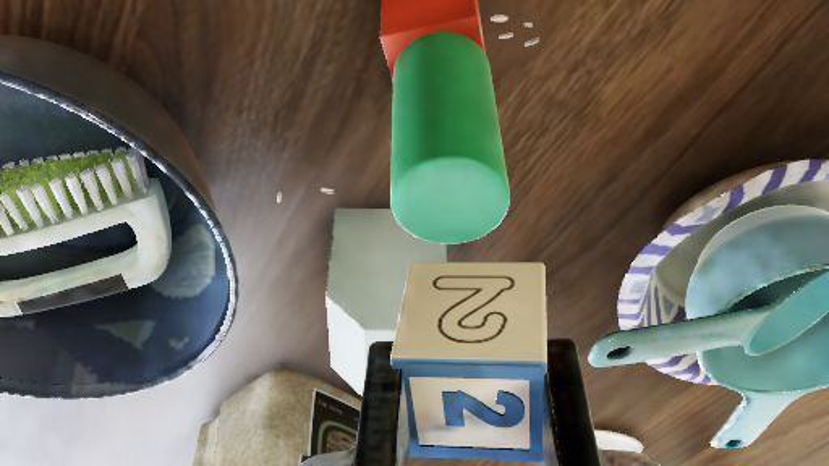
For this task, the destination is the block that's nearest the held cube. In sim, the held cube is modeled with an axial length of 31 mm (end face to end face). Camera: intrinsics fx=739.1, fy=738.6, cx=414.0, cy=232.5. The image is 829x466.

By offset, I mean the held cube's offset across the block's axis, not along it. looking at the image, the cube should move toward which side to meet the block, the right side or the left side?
the left side
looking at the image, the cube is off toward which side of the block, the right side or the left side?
the right side
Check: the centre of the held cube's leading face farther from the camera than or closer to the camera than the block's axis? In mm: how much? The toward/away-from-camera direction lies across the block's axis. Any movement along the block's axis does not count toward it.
17 mm farther
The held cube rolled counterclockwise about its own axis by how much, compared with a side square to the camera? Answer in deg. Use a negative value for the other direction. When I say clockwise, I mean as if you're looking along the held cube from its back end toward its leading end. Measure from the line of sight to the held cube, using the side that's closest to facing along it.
+6.1
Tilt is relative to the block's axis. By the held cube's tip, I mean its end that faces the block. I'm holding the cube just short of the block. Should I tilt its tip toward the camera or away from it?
Toward the camera.
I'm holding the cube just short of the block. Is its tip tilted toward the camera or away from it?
Away from the camera.
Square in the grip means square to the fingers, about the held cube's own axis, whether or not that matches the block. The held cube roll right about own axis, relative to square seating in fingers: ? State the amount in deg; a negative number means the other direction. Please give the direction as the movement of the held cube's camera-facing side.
-1.7
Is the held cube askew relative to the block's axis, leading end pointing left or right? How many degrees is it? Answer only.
6.9° right
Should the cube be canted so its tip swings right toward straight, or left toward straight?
Left
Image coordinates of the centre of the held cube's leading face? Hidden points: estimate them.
(479, 310)
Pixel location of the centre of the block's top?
(450, 204)
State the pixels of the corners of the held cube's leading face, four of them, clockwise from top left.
(408, 260), (545, 260), (544, 356), (421, 353)
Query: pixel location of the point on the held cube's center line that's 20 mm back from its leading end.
(474, 374)
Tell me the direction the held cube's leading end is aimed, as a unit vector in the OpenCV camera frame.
[0.12, -0.61, 0.78]
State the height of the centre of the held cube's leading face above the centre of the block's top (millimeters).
20
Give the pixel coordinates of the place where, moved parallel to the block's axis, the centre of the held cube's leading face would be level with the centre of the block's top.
(473, 251)
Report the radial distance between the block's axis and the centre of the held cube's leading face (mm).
17
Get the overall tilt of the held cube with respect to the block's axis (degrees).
10.0
